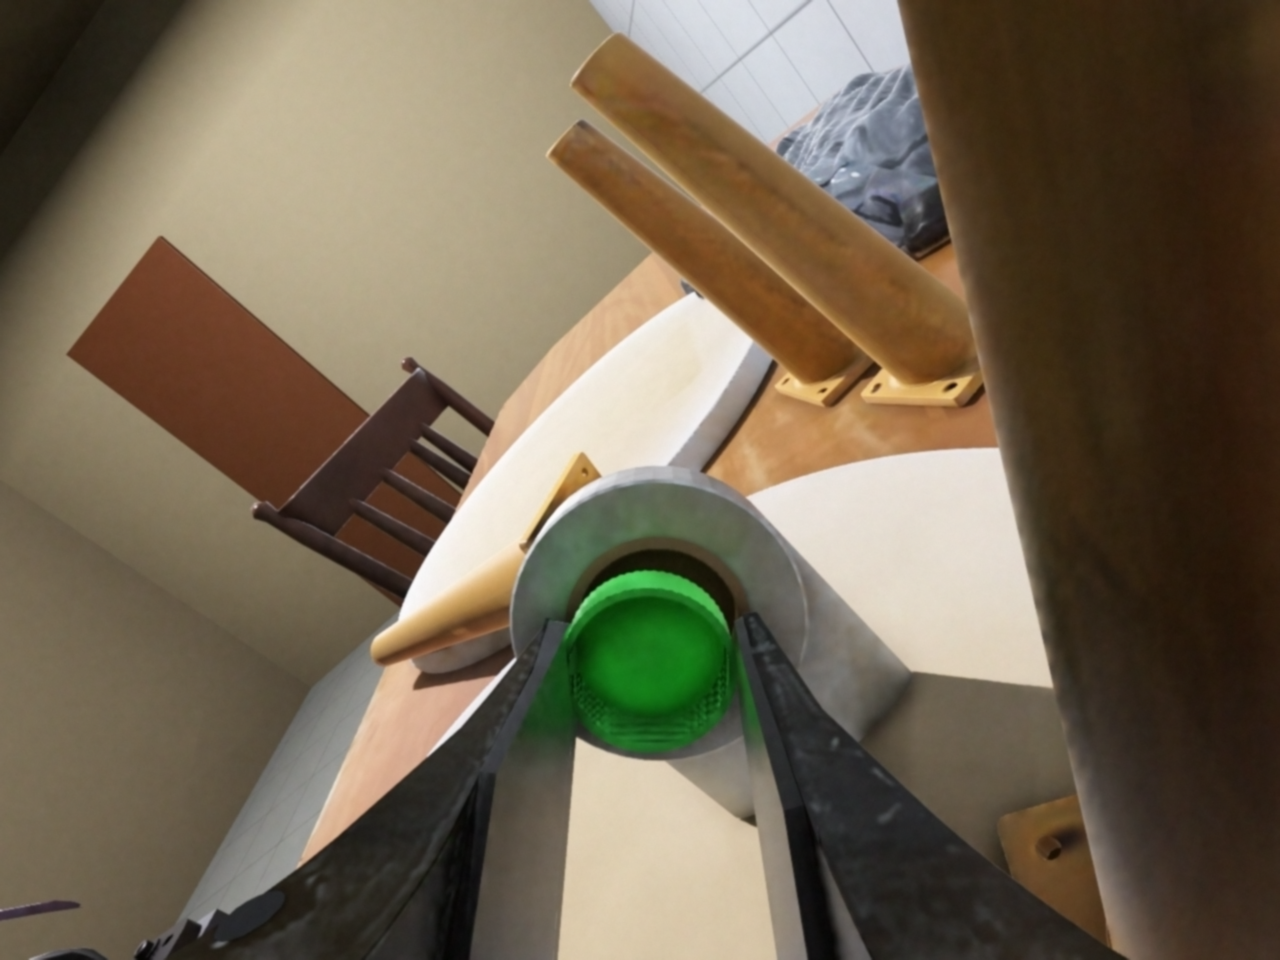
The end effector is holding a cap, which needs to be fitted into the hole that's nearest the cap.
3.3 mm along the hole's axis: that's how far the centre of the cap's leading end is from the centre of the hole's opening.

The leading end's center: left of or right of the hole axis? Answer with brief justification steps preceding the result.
Leading end at (649, 644), hole at (657, 626)
Gap along the axis ≈ 3.3 mm
Pushed straight in, it lands at (649, 637)
Its miss has a component of 8.3 px left
Scale that way ≈ 4.81 px/mm
Offset = 8.3 / 4.81 = 1.7 mm
So: Left
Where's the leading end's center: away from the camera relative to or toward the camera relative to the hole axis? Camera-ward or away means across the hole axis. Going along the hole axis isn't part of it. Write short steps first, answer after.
Leading end at (649, 644), hole at (657, 626)
Gap along the axis ≈ 3.3 mm
Pushed straight in, it lands at (649, 637)
Its miss has a component of 11.1 px away from the camera
Scale that way ≈ 4.54 px/mm
Offset = 11.1 / 4.54 = 2.4 mm
So: Away
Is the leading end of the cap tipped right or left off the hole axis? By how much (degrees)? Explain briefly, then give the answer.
Leading end at (649, 644)
10 mm back along its center line: (648, 667)
If it were straight, that would be at (648, 666)
The difference has a component of 0.0 px left
At about 5.3 px/mm, that's 0.0 / 5.3 = 0.0 mm
Its rear end leans asin(0.0 / 10) = 0° that way
So: 0°
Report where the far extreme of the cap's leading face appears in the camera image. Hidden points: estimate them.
(648, 717)
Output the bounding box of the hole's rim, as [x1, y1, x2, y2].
[577, 548, 738, 701]
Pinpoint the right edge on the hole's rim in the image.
(739, 627)
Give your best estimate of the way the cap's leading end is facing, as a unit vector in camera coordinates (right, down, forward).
[0.02, -0.20, 0.98]
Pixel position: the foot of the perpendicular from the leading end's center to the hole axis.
(657, 633)
